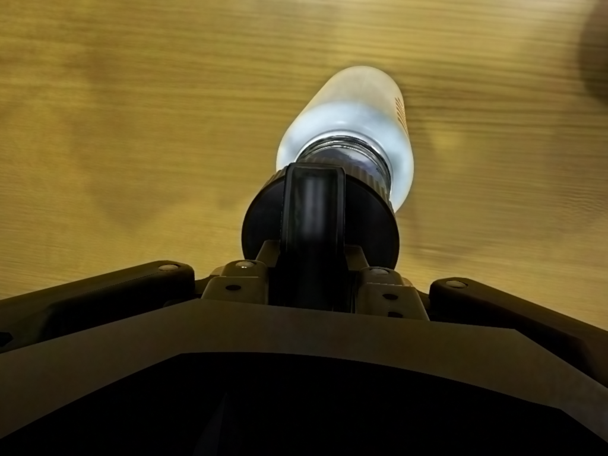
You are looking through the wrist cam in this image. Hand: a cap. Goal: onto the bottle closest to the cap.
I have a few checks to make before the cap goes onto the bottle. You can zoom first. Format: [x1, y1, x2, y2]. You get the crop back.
[160, 60, 490, 390]
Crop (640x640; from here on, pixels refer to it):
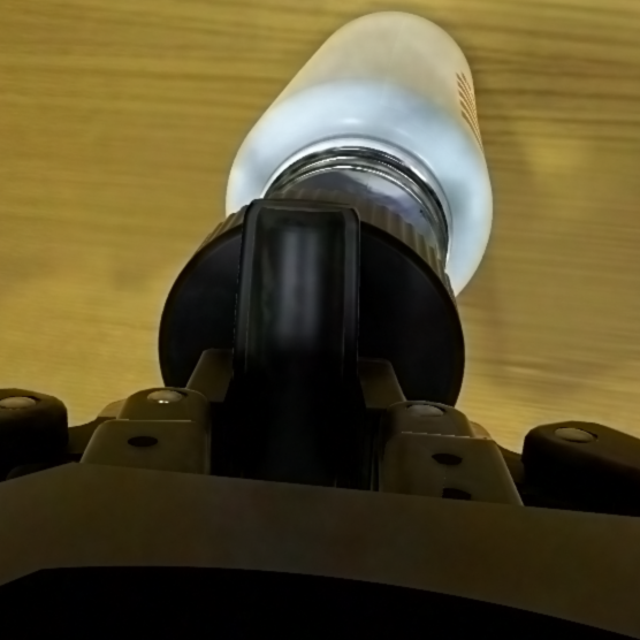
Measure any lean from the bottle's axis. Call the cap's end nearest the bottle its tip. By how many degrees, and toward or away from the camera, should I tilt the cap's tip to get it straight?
5 degrees, toward the camera.
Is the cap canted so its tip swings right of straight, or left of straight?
Left
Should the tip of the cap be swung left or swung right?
It should be swung right.
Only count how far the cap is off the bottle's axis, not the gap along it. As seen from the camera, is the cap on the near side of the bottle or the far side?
near
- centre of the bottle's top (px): x=344, y=259
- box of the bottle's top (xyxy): [249, 164, 443, 345]
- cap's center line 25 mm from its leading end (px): x=307, y=367
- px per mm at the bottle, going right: 3.3
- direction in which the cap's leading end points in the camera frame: [0.11, -0.38, 0.92]
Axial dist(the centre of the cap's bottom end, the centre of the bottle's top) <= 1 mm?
no
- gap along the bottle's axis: 50.4 mm
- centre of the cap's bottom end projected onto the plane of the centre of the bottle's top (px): x=339, y=248
